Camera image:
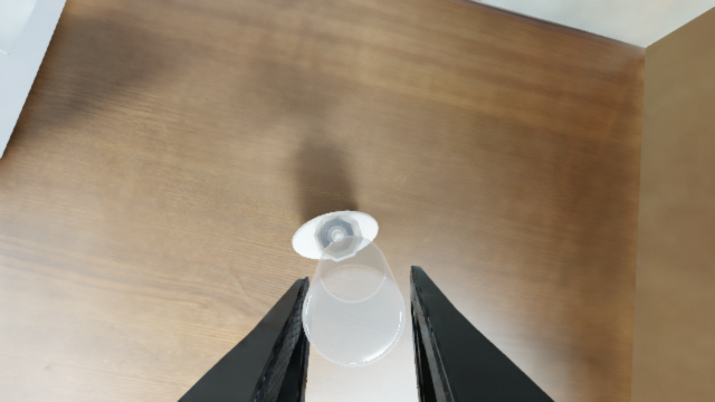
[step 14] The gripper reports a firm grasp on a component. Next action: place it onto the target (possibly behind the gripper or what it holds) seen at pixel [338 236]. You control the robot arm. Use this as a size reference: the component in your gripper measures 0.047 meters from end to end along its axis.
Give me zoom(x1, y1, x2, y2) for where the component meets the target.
zoom(230, 170, 440, 380)
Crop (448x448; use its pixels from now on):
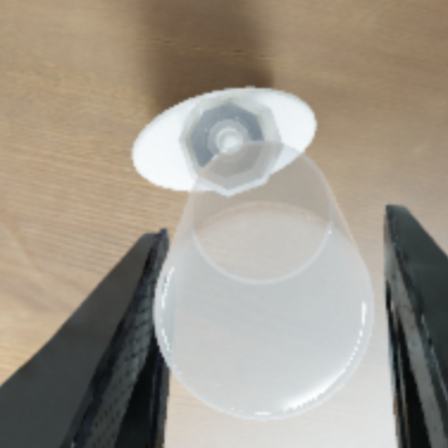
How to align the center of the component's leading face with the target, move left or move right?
left
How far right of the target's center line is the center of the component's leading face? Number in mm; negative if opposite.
5.9
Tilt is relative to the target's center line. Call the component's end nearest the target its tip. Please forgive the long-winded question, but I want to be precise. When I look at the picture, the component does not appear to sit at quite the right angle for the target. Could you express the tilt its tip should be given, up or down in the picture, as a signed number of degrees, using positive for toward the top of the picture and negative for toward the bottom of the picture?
-8.0°
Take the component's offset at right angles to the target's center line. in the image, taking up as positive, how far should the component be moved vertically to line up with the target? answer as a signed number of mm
+14.6 mm
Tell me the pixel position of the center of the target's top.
(231, 142)
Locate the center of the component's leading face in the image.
(261, 212)
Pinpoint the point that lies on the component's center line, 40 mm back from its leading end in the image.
(263, 293)
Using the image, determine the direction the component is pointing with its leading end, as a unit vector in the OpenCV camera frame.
[-0.03, -0.03, 1.00]
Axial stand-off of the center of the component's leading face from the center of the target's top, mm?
Can't tell exactly from nearly end-on: probably 6 to 21 mm. A side view would help.
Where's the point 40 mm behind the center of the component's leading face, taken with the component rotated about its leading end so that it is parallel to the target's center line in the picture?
(285, 254)
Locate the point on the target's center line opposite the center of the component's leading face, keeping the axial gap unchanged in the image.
(234, 144)
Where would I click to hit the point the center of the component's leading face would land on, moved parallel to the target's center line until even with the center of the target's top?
(255, 202)
